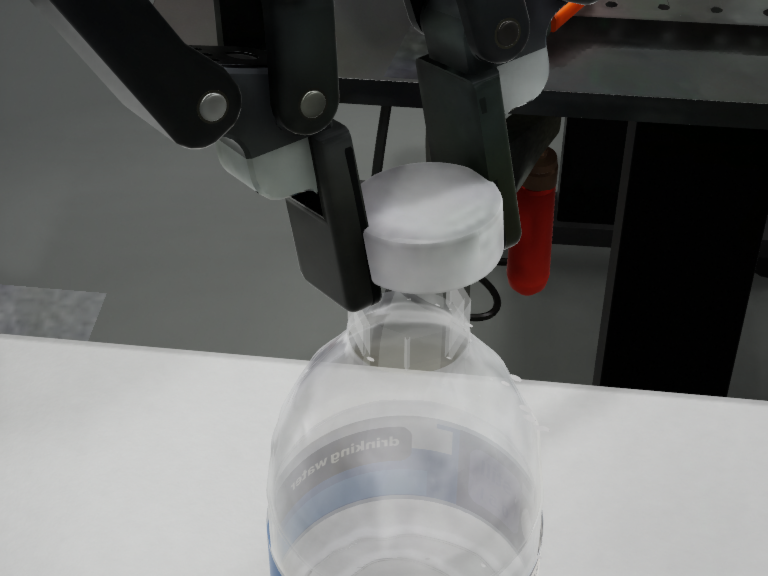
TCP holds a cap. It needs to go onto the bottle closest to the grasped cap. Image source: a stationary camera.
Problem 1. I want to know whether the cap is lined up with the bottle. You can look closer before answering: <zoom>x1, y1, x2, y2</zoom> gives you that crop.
<zoom>340, 110, 590, 360</zoom>
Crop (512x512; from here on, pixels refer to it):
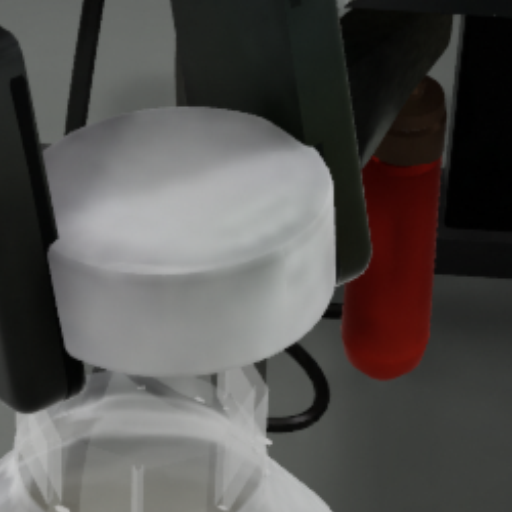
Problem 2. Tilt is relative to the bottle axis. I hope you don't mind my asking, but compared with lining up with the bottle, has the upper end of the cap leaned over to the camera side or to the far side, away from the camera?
Far side
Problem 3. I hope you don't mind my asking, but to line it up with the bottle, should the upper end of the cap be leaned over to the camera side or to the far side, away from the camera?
Camera side
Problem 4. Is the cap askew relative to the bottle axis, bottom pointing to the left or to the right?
right
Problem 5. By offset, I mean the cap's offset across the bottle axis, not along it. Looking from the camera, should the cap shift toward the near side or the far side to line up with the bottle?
Near side
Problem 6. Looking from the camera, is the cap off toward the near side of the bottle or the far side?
Far side
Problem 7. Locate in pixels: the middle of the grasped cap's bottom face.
[179, 290]
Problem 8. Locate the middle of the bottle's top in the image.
[139, 385]
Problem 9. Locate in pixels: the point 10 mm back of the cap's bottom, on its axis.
[174, 202]
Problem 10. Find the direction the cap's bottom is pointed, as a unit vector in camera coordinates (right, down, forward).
[0.07, 0.81, 0.58]
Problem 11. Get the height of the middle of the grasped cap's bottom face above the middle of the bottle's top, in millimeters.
9.9 mm
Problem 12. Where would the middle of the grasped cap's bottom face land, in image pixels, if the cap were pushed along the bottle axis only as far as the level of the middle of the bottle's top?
[177, 368]
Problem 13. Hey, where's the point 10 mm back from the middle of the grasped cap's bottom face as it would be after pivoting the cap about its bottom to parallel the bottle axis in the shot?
[182, 208]
